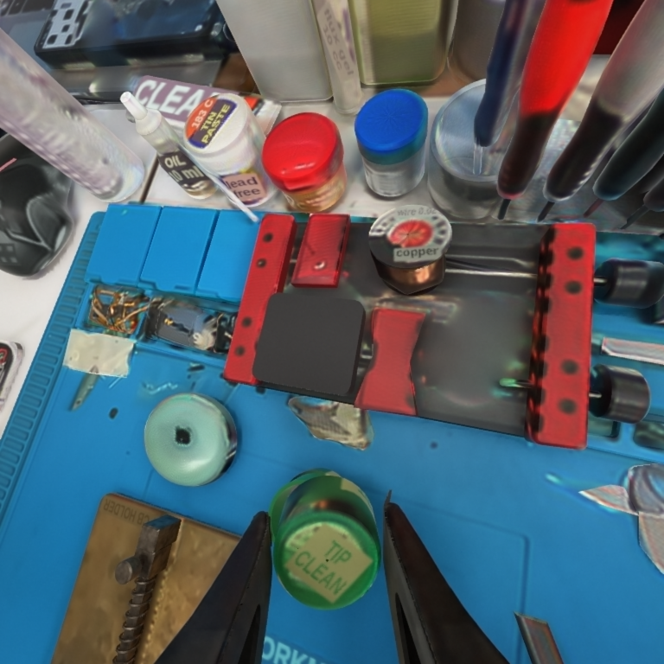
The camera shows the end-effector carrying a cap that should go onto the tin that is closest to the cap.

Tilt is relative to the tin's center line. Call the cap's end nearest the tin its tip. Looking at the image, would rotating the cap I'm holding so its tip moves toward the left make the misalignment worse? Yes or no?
Yes

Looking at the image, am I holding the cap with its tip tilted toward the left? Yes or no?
Yes

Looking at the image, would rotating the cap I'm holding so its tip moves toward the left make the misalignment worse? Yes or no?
Yes

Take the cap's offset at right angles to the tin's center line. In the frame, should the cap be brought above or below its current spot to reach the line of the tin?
Below

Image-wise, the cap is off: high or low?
High

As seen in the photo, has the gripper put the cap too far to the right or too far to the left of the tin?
It has put it too far to the right.

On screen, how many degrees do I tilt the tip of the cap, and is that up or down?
15.1°, down

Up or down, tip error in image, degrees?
Up 15.1°

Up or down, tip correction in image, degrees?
Down 15.1°
